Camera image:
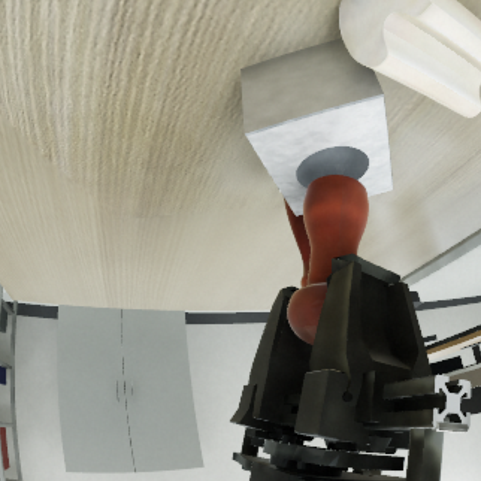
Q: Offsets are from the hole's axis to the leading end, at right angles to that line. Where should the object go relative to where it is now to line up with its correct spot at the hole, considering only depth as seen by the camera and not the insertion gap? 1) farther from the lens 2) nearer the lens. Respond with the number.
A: 2

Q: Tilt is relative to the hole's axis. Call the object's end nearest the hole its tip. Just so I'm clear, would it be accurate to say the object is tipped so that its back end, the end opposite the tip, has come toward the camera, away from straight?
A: Yes

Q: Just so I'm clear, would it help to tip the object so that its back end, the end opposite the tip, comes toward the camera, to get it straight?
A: No

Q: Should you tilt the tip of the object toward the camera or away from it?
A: toward

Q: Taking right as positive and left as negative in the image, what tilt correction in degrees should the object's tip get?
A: -13°
